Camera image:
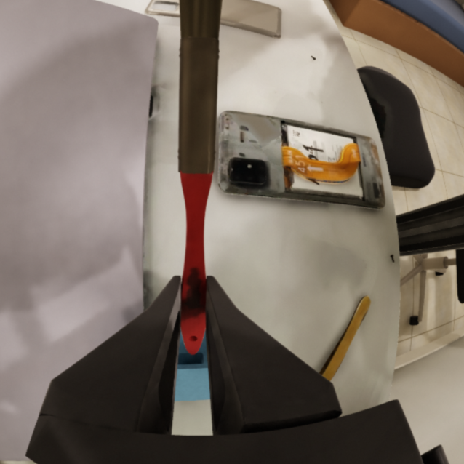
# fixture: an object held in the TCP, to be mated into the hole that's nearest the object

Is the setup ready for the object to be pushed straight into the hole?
No. Move the object 1.6 mm to the left and 3.1 mm toward the viewer. Then slide it straight in.
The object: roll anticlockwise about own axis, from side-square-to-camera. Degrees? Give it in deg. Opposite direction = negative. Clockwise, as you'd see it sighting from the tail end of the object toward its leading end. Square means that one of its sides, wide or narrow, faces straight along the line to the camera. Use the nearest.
4
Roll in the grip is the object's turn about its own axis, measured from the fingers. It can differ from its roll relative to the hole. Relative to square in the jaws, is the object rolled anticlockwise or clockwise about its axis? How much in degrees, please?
Anticlockwise, 3 degrees
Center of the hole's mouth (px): (189, 358)
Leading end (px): (192, 351)
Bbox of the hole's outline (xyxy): [174, 352, 204, 364]
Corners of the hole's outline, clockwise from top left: (174, 353), (202, 352), (204, 363), (174, 364)
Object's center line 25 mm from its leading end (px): (193, 320)
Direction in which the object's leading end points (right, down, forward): [-0.02, 0.90, 0.43]
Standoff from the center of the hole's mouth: 2.3 mm
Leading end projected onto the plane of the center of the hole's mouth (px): (192, 354)
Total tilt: 2 degrees
